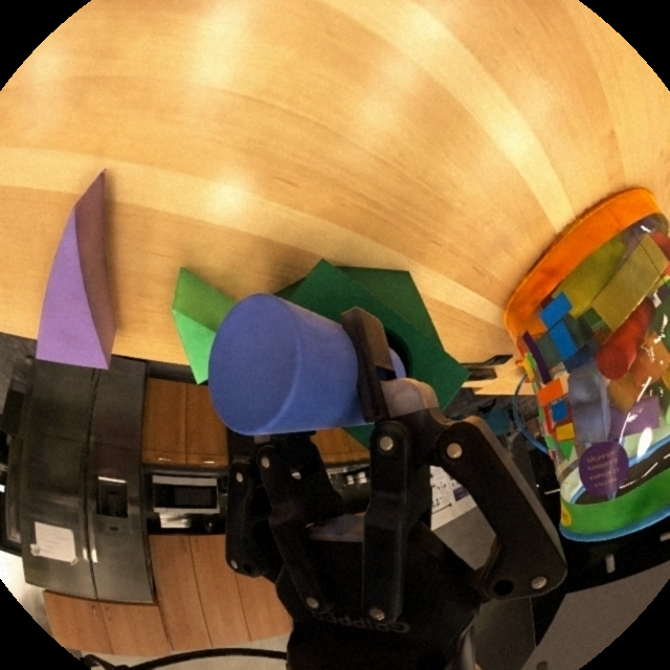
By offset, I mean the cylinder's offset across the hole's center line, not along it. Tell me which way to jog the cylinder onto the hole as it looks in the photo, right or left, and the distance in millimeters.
Right, 1.1 millimeters
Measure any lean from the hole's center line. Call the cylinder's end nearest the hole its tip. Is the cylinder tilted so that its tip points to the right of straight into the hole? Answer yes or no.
yes
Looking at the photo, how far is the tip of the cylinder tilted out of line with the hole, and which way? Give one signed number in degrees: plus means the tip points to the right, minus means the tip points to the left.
25°
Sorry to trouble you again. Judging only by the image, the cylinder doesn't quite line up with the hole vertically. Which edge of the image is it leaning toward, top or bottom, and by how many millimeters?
Bottom, 7.8 mm
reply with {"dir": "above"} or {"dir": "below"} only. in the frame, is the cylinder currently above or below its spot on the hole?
{"dir": "below"}
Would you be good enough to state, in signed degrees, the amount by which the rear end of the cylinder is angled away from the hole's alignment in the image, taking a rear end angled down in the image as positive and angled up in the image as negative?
-6°
